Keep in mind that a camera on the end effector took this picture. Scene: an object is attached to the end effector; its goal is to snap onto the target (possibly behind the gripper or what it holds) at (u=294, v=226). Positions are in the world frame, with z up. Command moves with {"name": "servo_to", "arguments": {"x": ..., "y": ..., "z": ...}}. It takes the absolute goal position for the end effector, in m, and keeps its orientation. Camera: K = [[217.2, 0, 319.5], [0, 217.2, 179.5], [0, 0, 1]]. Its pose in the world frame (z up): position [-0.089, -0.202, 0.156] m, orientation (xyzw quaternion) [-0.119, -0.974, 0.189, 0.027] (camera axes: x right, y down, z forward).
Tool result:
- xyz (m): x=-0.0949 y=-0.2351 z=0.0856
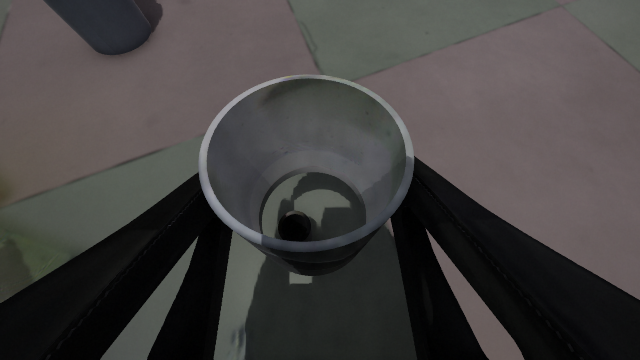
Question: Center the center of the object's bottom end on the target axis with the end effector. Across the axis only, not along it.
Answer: {"name": "servo_to", "arguments": {"x": -0.0841, "y": -0.2351, "z": 0.0856}}
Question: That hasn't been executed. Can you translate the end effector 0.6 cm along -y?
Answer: {"name": "servo_to", "arguments": {"x": -0.0949, "y": -0.2411, "z": 0.0856}}
